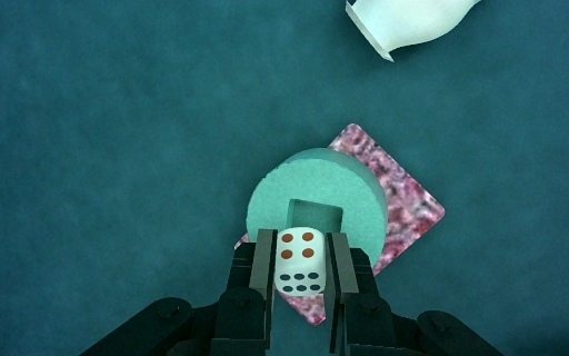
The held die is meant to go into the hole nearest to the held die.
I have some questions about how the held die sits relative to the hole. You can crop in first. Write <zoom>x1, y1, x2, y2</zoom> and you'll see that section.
<zoom>240, 150, 390, 300</zoom>
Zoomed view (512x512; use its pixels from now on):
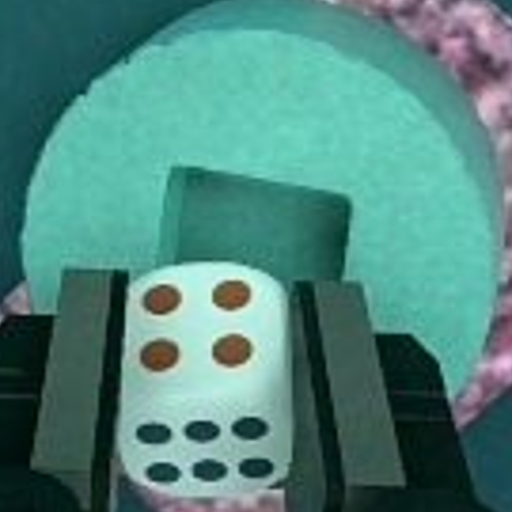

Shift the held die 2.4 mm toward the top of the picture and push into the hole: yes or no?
No. That move goes the wrong way. Swing the held die's tail end 10° to the left and 29° toward the top of the picture, pivoting on its leading end. Turn it 9° clockwise, as seen from its tail end. Move the held die 2.4 mm toward the bottom of the picture. Then push it straight in.

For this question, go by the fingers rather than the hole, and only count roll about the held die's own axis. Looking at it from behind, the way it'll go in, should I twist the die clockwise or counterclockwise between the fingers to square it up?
clockwise

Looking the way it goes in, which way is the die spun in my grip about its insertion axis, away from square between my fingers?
Counterclockwise
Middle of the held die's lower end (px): (209, 312)
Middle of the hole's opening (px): (248, 267)
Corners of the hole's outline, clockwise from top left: (167, 161), (354, 195), (329, 372), (147, 335)
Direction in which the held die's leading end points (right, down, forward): [0.06, -0.68, 0.73]
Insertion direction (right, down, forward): [0.25, -0.22, 0.94]
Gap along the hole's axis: 22.0 mm
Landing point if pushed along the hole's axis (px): (250, 248)
